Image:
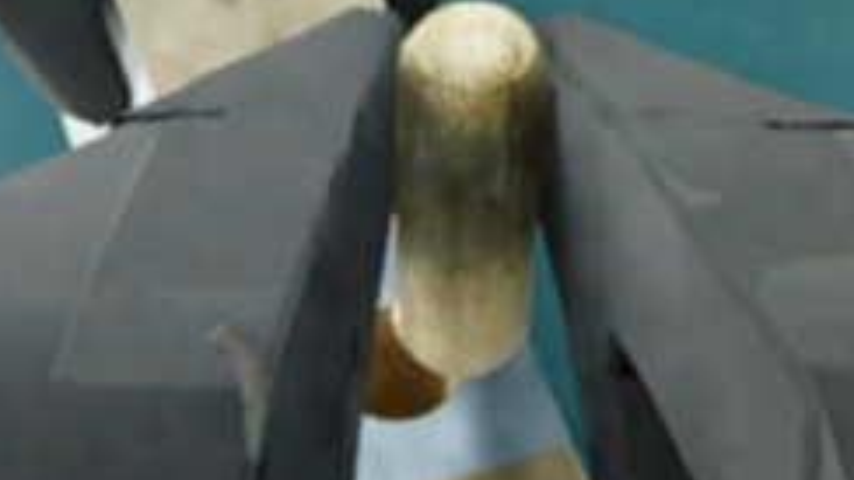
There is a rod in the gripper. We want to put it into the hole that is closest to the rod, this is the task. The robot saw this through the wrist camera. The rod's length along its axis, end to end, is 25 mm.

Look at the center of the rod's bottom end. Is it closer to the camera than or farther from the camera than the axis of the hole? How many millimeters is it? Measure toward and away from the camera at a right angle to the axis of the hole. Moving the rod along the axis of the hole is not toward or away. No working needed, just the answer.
0 mm

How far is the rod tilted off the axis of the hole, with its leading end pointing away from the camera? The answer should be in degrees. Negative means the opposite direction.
-8

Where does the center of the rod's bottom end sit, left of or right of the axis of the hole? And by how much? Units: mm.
right, 4 mm

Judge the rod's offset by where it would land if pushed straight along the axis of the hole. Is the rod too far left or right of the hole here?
right
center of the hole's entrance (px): (395, 363)
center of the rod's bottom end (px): (460, 334)
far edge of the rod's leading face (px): (462, 282)
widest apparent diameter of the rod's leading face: 135 px
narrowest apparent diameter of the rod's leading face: 105 px
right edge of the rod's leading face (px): (528, 336)
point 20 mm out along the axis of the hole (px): (398, 184)
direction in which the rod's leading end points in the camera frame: [0.01, 0.62, 0.78]
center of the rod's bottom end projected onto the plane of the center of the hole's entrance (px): (459, 366)
